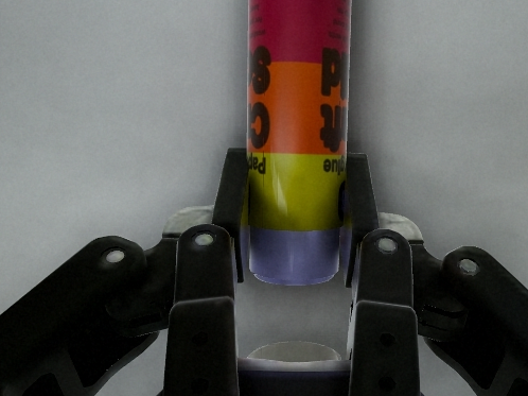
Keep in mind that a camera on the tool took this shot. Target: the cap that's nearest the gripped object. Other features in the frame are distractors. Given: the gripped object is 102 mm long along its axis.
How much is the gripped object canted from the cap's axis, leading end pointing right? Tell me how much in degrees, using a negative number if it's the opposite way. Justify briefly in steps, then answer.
Leading end at (294, 275)
50 mm back along its center line: (297, 107)
If it were straight, that would be at (295, 107)
The difference has a component of 2.3 px right
At about 3.43 px/mm, that's 2.3 / 3.43 = 0.7 mm
Its back end leans asin(0.7 / 50) = 1° that way, so its leading end points left
So: -1
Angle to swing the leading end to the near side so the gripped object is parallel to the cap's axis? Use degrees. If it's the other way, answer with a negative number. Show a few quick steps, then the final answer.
If it were straight, the gripped object would be seen about 76° from end-on
It's seen about 75° from end-on
Its back end leans 76 - 75 = 1° to the near side, so its leading end points to the far side
So: +1
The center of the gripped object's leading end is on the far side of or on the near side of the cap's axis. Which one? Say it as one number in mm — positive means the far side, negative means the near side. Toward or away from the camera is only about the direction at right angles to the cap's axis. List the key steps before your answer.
Leading end at (294, 275), cap at (293, 358)
Gap along the axis ≈ 25.6 mm
Pushed straight in, it lands at (293, 356)
Its miss has a component of 2.6 px to the far side
Scale that way ≈ 1.34 px/mm
Offset = 2.6 / 1.34 = 1.9 mm
So: +1.9
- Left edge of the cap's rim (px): (249, 359)
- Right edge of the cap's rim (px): (338, 358)
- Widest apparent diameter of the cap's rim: 89 px
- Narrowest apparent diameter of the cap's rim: 37 px
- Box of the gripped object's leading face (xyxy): [253, 265, 334, 286]
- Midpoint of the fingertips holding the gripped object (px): (296, 175)
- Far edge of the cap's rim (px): (294, 341)
